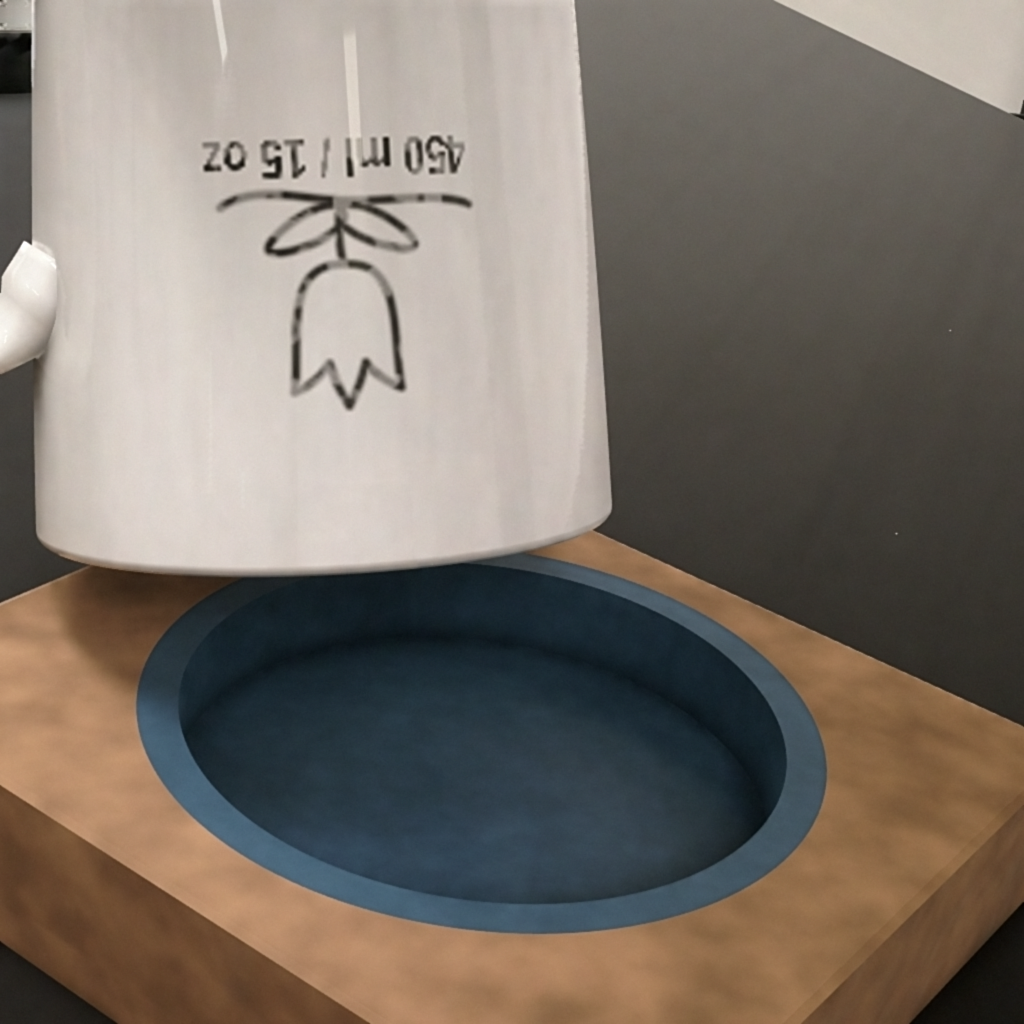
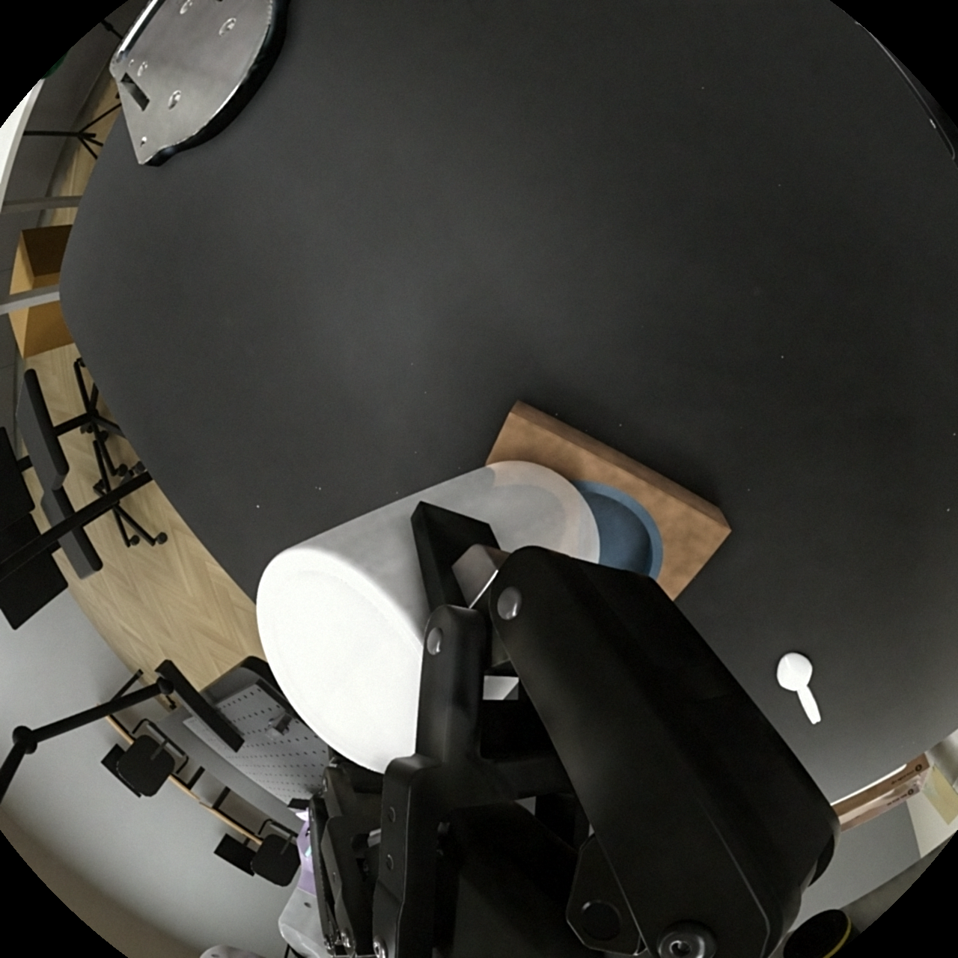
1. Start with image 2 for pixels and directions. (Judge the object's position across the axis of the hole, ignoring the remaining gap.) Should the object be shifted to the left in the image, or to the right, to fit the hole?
It should be shifted to the right.
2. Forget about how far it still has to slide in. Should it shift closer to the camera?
No
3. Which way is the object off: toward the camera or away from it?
Toward the camera, 15.2 mm.
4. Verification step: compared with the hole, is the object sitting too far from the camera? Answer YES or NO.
NO
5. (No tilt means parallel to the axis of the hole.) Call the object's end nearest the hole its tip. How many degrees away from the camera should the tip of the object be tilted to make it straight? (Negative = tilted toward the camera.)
-14.3°
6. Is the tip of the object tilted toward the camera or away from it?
away
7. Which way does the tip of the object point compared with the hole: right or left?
Right
